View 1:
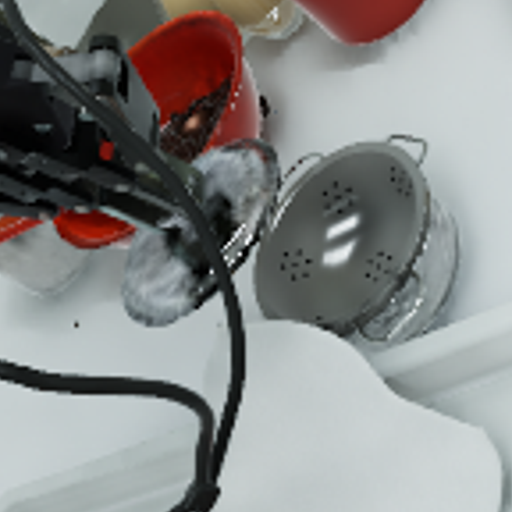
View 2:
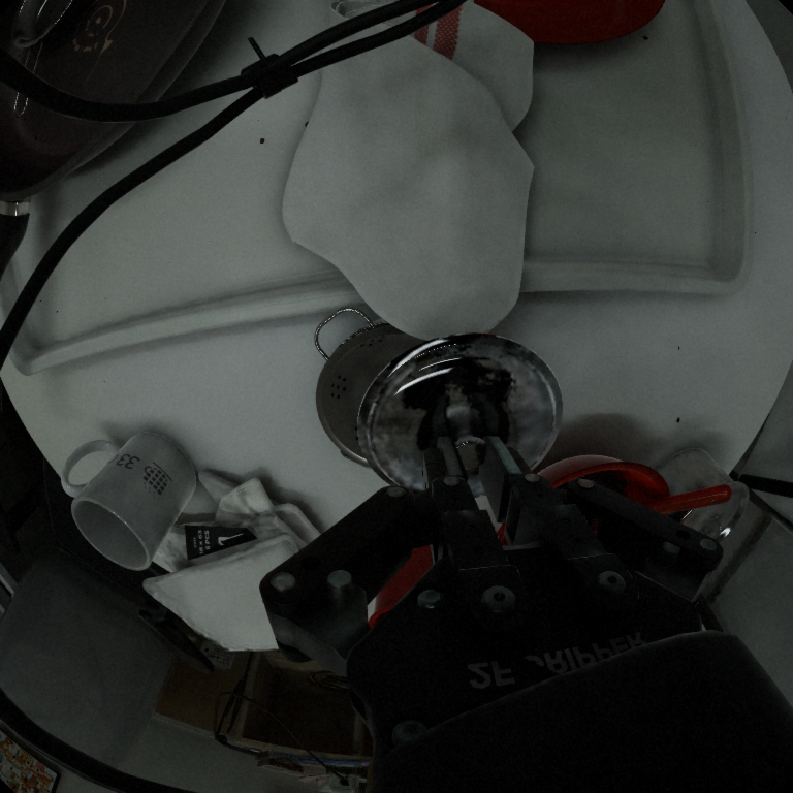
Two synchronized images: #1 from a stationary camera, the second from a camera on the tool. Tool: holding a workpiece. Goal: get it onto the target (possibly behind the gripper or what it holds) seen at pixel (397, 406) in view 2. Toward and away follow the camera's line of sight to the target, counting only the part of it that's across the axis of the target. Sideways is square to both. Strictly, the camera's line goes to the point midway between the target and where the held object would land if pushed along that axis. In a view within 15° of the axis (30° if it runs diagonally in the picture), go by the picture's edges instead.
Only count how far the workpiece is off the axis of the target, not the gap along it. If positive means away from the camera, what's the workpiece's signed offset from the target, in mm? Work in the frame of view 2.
-13 mm
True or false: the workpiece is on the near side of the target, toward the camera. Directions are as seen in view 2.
True
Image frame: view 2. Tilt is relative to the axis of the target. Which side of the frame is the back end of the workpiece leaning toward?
Right
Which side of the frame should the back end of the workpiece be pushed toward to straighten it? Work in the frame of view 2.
Left
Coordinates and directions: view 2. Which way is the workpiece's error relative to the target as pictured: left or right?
Right
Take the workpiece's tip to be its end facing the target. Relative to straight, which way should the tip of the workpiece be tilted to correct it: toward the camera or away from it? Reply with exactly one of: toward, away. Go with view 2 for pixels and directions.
away
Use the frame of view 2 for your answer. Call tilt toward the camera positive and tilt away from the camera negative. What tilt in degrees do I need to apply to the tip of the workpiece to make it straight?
-6°
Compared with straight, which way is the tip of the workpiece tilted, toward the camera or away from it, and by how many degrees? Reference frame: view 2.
Toward the camera, 6°
